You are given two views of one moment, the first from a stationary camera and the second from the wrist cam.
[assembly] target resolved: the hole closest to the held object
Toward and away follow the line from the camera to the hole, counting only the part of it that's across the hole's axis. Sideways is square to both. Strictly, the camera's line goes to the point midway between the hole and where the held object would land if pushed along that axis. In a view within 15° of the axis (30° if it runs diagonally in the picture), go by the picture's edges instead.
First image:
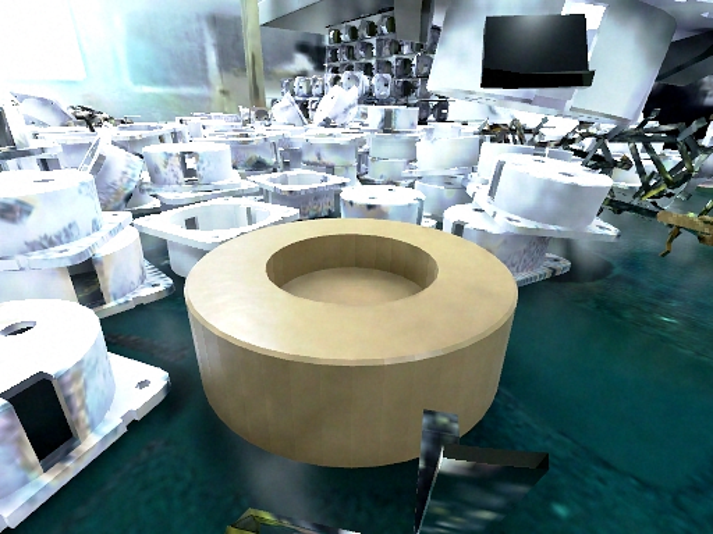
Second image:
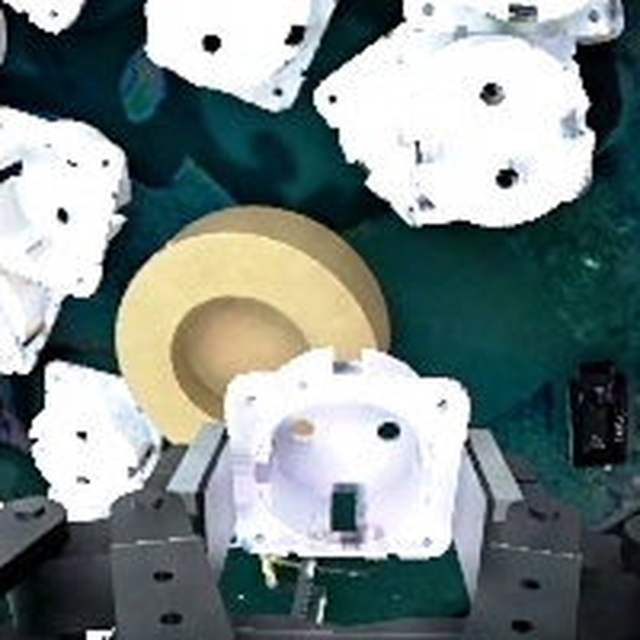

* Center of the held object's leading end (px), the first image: x=522, y=108
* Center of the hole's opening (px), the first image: x=352, y=262
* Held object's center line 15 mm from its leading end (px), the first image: x=549, y=26
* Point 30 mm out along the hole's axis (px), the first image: x=353, y=134
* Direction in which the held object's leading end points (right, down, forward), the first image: [-0.16, 0.89, 0.42]
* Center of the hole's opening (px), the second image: x=241, y=365
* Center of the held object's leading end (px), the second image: x=345, y=427
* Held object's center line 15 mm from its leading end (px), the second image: x=345, y=467
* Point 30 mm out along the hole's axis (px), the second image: x=208, y=425
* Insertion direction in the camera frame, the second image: [0.11, -0.50, 0.86]
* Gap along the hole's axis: 36 mm
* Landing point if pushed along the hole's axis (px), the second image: x=367, y=352
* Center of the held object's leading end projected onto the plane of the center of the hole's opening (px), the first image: x=493, y=262
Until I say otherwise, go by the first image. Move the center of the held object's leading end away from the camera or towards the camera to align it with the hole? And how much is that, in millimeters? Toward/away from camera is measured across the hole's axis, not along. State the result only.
Towards, 8 mm
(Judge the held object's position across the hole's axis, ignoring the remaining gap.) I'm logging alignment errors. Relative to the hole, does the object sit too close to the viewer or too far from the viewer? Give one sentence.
It sits too far from the viewer.
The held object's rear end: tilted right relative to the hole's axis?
Yes
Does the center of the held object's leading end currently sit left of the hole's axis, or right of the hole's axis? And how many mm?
Right, 35 mm
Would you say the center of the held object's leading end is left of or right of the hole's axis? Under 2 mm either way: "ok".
Right
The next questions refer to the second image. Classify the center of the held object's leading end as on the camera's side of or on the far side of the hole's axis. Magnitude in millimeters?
Camera's side, 20 mm
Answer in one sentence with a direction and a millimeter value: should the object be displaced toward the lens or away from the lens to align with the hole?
It should be displaced 20 mm away from the lens.
